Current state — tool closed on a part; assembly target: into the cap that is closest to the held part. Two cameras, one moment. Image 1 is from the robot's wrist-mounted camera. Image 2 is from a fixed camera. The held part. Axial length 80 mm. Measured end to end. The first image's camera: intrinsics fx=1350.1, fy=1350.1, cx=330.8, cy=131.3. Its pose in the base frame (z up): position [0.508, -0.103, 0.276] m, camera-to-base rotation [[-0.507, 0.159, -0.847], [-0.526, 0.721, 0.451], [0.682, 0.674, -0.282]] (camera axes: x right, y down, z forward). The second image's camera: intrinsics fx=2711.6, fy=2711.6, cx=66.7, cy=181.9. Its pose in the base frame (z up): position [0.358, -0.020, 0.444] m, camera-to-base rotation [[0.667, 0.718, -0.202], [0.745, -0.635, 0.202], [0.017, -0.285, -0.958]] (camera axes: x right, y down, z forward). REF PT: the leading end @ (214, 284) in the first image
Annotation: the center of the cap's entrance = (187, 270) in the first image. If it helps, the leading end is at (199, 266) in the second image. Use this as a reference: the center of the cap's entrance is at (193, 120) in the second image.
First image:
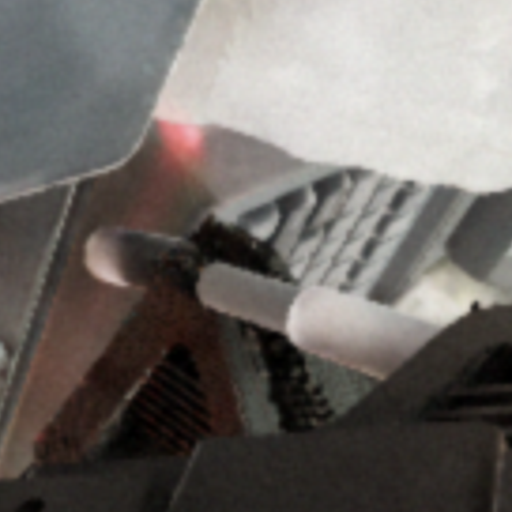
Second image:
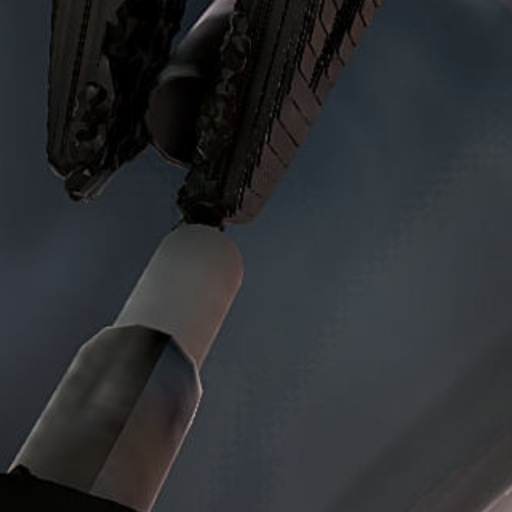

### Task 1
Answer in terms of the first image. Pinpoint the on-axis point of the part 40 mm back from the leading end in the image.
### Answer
(379, 340)
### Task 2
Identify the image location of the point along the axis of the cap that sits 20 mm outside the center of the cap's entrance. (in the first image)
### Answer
(258, 285)
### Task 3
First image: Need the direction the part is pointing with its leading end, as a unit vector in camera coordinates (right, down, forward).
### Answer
[-0.69, -0.14, 0.71]
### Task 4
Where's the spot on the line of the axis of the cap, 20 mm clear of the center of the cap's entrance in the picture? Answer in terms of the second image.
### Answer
(133, 203)
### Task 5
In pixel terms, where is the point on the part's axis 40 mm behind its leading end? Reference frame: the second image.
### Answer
(92, 468)
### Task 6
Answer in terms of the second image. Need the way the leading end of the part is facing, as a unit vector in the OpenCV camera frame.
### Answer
[0.24, -0.35, 0.91]
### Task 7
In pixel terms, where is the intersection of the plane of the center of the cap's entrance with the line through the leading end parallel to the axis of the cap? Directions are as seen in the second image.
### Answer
(248, 189)
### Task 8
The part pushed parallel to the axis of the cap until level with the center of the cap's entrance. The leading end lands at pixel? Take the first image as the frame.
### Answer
(152, 270)
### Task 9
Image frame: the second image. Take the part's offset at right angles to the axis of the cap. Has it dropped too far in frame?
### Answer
Yes
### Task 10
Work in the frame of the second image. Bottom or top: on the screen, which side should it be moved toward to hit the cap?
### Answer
top
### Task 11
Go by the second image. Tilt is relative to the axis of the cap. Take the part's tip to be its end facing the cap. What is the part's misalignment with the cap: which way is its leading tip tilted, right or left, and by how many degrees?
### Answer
Left, 4 degrees
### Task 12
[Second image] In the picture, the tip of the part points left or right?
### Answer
left
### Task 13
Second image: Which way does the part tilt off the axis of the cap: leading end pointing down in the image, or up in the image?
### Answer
Down
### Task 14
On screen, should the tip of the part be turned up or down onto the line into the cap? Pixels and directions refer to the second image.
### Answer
up
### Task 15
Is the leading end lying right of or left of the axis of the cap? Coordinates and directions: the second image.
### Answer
Right
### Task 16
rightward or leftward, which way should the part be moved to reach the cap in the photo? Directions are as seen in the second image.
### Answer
leftward
